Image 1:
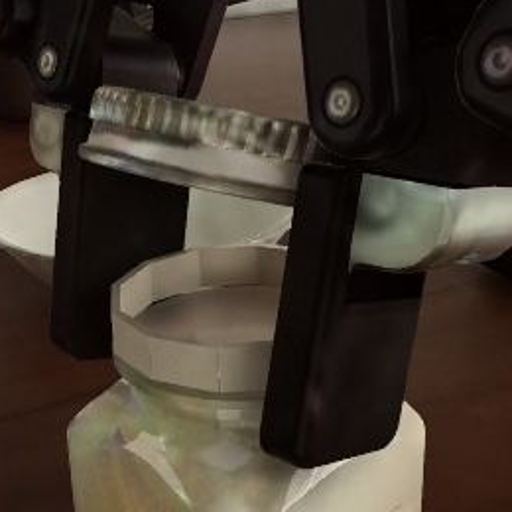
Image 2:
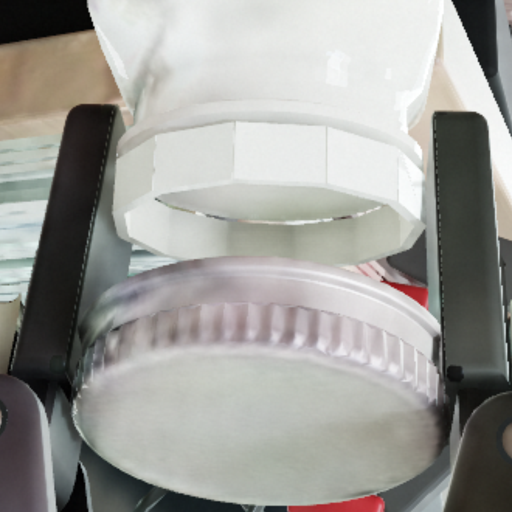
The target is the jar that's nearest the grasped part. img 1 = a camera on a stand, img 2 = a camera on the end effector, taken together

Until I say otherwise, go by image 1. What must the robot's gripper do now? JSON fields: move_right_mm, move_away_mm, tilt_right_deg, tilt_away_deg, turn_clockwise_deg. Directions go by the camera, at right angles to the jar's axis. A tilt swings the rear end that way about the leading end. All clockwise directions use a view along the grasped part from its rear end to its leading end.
{"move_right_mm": 0.2, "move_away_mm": 0.0, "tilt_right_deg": -13, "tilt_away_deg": -13, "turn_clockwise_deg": 0}
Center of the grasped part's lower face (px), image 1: (235,186)
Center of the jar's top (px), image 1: (239,288)
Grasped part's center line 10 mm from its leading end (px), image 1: (249,115)
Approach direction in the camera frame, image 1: [0.05, 0.92, 0.38]
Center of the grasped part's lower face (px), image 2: (263,357)
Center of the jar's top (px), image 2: (267,232)
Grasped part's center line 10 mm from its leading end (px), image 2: (258,436)
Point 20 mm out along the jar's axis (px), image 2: (263,395)
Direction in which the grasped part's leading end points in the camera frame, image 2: [0.05, -0.79, 0.61]
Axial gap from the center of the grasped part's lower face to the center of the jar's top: 16 mm
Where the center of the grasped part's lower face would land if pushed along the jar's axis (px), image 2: (266,232)
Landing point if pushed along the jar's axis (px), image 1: (238,288)
